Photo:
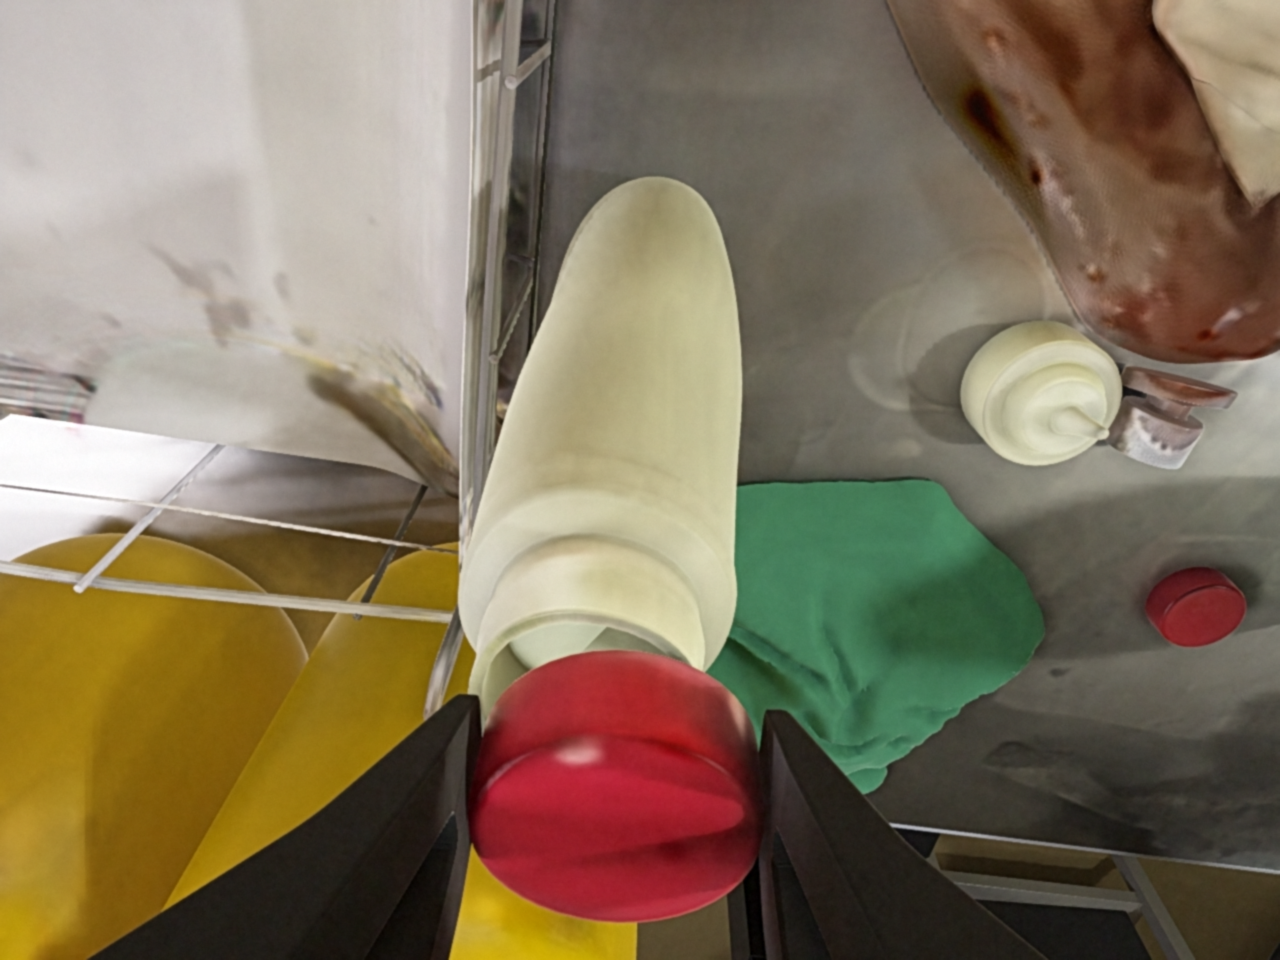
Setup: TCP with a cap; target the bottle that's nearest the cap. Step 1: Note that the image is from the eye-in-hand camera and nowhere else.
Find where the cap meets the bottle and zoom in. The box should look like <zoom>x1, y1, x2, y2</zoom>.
<zoom>390, 480, 870, 960</zoom>
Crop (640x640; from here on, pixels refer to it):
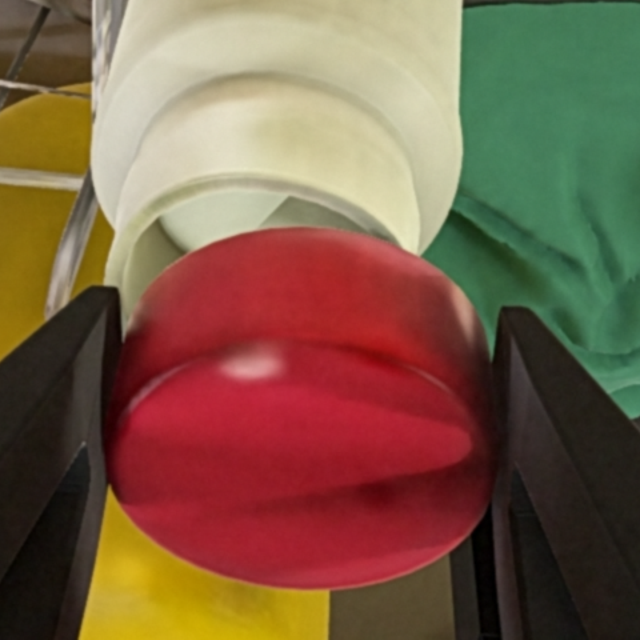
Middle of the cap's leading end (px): (306, 363)
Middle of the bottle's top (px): (259, 300)
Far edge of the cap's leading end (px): (294, 479)
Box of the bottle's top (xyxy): [101, 175, 417, 409]
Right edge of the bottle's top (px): (417, 313)
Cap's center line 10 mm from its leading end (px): (301, 445)
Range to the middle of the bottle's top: 11.5 cm
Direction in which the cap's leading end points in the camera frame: [0.03, -0.50, 0.87]
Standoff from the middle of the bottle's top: 2.3 mm
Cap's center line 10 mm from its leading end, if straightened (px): (302, 444)
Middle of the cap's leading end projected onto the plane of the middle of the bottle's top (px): (307, 346)
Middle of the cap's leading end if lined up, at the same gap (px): (257, 317)
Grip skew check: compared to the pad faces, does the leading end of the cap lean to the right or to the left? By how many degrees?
0°
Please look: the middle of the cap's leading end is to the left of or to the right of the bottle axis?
Right
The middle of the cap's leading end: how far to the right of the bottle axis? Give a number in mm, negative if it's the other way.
5.6
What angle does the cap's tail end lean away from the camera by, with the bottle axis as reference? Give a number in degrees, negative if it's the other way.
1
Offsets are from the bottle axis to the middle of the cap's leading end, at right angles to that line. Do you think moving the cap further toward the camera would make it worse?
No
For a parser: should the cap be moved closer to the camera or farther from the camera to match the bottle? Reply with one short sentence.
It should be moved closer to the camera.
